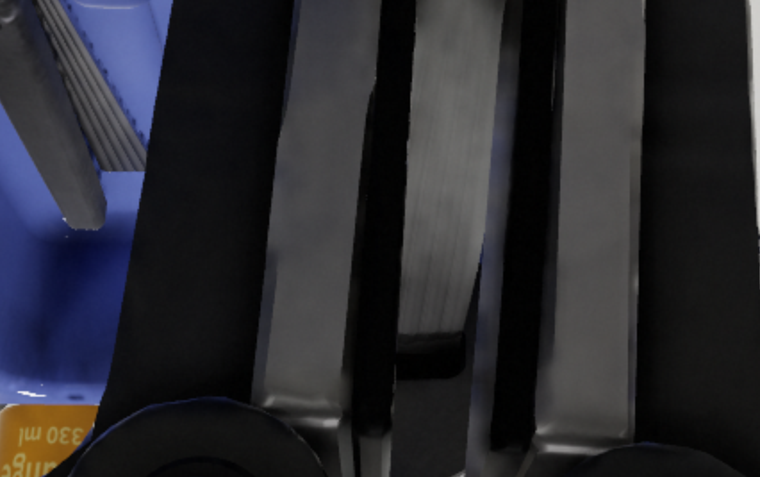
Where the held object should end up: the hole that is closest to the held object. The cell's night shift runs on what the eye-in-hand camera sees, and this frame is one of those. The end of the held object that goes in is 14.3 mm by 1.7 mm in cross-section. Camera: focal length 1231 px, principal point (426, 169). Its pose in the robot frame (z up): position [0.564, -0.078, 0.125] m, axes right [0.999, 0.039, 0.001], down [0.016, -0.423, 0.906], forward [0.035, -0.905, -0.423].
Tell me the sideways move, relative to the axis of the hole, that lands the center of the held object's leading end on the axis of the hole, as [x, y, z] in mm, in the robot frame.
[-1.9, 0.0, 1.7]
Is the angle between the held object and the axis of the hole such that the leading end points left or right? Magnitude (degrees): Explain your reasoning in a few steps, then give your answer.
Leading end at (407, 340)
50 mm back along its center line: (432, 171)
If it were straight, that would be at (420, 180)
The difference has a component of 11.6 px right
At about 10.7 px/mm, that's 11.6 / 10.7 = 1.1 mm
Its tail end leans asin(1.1 / 50) = 1° that way, so its leading end points left
=> left, 1 deg
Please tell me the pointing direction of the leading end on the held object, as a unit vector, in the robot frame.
[-0.02, -1.00, 0.02]
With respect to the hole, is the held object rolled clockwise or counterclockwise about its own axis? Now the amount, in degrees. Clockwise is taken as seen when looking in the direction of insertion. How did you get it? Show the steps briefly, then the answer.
Across its leading end, its midline runs from (352, 345) to (461, 334)
Matched to the hole, that would run from (352, 339) to (461, 341)
So it's rolled about 7° counterclockwise
=> counterclockwise, 7 deg
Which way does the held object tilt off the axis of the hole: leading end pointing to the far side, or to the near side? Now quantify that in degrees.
near side, 1 deg
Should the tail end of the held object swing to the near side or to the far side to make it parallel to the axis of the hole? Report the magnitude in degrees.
near side, 1 deg
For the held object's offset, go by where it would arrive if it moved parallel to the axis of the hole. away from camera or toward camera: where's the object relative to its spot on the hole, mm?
away from camera, 1.8 mm
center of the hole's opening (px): (392, 355)
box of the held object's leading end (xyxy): [352, 329, 460, 349]
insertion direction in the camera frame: [-0.04, 0.42, 0.91]
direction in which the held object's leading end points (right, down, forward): [-0.06, 0.44, 0.90]
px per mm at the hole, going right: 7.7
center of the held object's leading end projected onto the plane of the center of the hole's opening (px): (406, 342)
